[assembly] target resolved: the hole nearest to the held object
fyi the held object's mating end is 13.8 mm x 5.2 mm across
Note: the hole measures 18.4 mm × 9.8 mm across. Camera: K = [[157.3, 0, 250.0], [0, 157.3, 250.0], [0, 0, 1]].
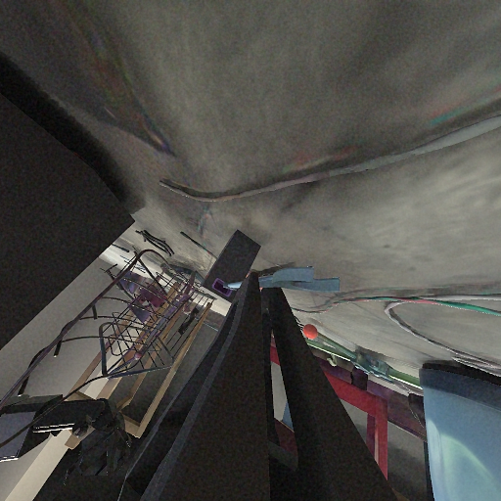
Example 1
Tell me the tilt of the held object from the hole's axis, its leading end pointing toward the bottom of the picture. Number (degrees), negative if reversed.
-2

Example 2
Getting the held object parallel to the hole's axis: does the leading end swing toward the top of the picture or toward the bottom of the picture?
Down

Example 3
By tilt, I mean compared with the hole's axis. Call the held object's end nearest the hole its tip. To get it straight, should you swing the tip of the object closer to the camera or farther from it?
closer

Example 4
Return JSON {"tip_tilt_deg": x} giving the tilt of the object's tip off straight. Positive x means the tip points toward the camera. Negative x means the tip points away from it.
{"tip_tilt_deg": -6}

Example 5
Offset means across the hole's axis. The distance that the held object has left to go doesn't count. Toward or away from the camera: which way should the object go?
Toward the camera

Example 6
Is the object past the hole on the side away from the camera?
Yes

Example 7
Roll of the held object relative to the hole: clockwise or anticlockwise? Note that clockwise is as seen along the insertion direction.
Anticlockwise

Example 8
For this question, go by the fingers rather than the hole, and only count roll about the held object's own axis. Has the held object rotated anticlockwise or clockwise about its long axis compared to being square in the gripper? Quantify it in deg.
Anticlockwise, 5 degrees
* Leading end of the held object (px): (228, 286)
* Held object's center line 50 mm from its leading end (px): (244, 284)
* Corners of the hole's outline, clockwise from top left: (217, 279), (232, 287), (227, 295), (213, 287)
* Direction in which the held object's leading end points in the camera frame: [-0.34, 0.23, 0.91]
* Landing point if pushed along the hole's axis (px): (224, 287)
